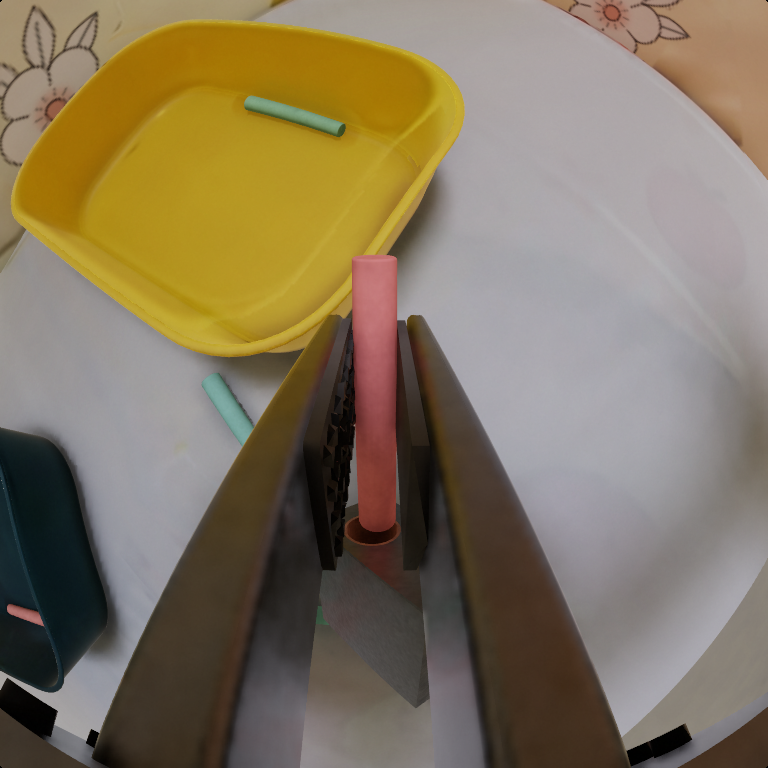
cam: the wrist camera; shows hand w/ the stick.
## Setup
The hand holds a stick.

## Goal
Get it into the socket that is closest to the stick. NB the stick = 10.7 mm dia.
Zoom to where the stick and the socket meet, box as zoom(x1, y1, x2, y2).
zoom(290, 390, 470, 570)
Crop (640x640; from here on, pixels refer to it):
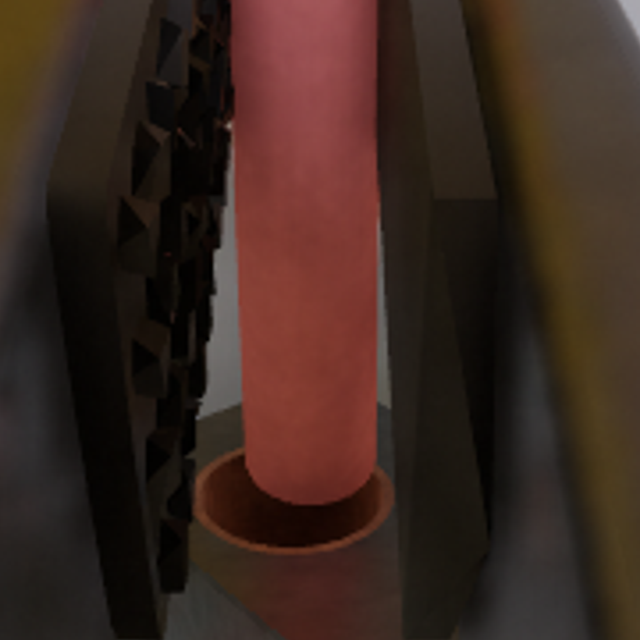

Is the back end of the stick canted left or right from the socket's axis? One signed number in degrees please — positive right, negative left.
0

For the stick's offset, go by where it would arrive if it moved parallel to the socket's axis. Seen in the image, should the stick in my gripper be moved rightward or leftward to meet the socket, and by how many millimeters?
Leftward, 1.6 mm

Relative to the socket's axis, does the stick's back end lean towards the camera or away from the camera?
Towards

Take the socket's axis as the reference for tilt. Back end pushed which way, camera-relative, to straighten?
Away from the camera.
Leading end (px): [310, 460]
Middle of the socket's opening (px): [292, 493]
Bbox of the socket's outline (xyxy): [200, 445, 383, 547]
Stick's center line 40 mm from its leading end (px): [305, 37]
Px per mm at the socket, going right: 12.0
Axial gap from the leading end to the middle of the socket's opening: 2.9 mm
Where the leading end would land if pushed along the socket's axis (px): [310, 488]
